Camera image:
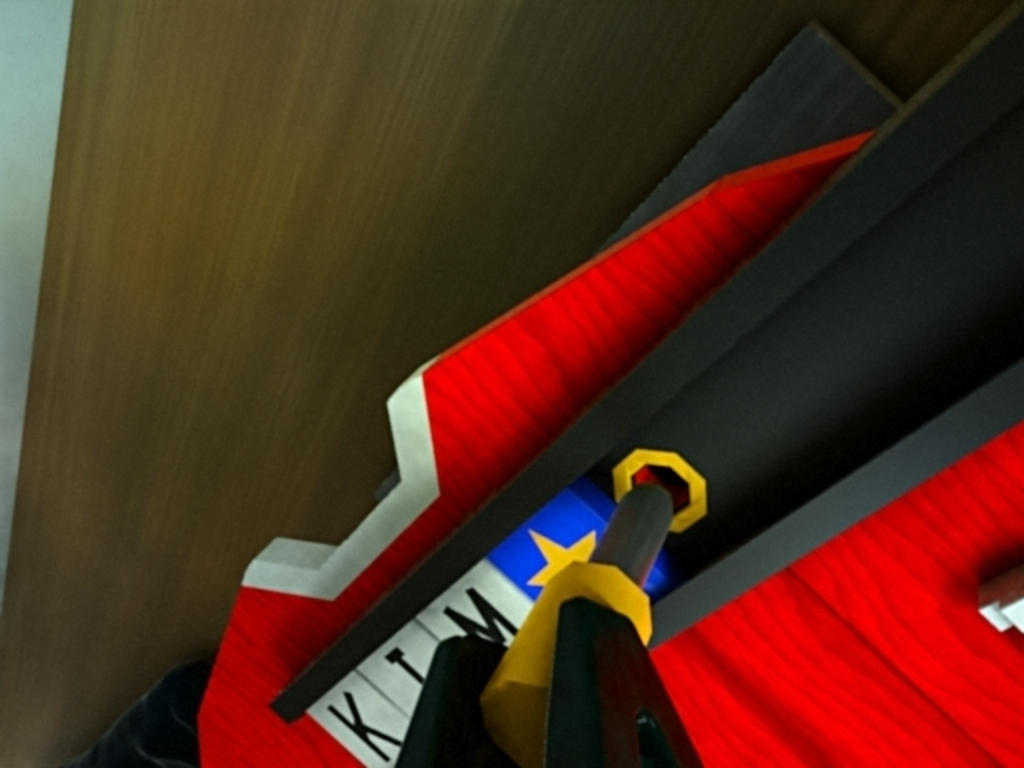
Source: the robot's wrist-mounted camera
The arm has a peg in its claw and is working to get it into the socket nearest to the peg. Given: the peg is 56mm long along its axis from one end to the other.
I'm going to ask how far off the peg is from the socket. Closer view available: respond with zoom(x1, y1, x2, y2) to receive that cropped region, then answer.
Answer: zoom(480, 300, 800, 620)
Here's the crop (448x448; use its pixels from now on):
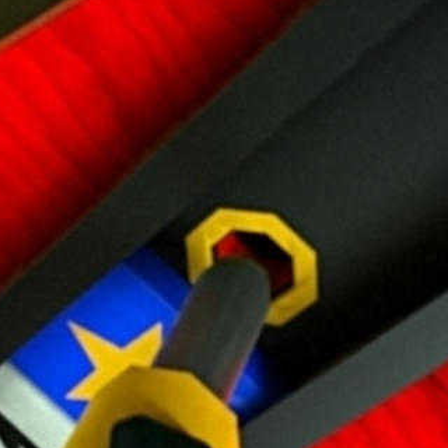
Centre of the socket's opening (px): [250, 267]
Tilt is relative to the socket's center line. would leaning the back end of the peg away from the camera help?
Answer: yes
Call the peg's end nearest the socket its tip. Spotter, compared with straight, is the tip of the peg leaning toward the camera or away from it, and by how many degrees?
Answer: Away from the camera, 2°
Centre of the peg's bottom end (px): [241, 277]
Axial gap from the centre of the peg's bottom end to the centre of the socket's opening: 11.0 mm
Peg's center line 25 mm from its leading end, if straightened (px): [178, 402]
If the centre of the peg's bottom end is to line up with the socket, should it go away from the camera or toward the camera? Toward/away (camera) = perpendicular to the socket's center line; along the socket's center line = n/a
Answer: Away
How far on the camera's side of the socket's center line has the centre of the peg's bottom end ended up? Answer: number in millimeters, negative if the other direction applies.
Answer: 6.5
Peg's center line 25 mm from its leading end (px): [181, 398]
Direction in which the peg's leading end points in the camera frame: [0.39, -0.44, 0.81]
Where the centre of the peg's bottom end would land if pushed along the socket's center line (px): [264, 232]
